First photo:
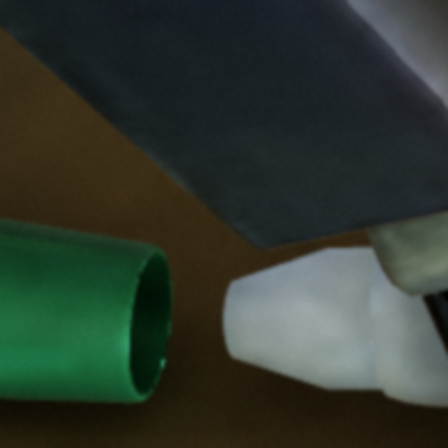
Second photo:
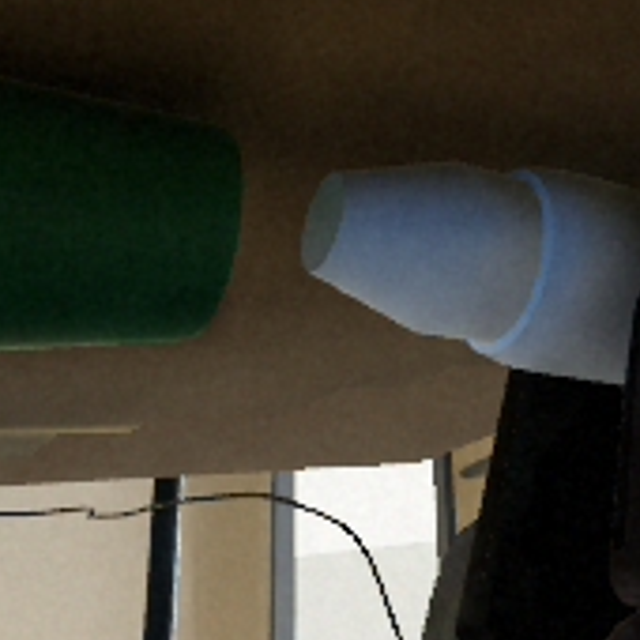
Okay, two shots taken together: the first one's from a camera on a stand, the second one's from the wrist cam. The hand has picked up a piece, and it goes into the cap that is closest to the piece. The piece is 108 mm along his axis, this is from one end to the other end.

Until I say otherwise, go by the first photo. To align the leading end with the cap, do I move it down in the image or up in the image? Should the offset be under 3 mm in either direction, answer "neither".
neither

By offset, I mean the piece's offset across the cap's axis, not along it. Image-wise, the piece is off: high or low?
High
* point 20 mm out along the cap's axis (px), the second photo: (435, 248)
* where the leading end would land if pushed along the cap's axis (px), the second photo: (217, 211)
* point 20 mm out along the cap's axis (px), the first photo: (340, 343)
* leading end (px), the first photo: (235, 319)

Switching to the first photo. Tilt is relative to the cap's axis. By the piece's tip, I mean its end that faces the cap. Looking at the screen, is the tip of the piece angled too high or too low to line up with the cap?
Too low

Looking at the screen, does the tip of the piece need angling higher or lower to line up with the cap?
Higher
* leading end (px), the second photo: (322, 221)

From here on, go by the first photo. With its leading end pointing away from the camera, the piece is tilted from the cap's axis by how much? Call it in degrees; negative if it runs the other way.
4

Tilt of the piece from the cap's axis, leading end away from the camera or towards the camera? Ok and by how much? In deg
away, 4°
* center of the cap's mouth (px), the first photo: (150, 324)

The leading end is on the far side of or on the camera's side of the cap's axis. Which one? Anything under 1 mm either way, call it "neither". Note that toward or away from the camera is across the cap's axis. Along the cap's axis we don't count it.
far side

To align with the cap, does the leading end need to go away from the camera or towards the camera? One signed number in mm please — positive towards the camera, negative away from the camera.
3
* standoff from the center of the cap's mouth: 8 mm
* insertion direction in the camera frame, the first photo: [-0.98, -0.09, 0.15]
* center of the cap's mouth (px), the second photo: (204, 229)
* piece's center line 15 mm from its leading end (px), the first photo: (376, 318)
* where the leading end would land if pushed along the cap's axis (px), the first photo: (158, 311)

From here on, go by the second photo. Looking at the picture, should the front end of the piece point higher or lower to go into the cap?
lower

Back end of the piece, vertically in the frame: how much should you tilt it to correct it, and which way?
6°, up

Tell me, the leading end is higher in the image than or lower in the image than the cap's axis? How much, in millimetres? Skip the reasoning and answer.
higher, 1 mm

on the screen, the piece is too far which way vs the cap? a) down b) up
b
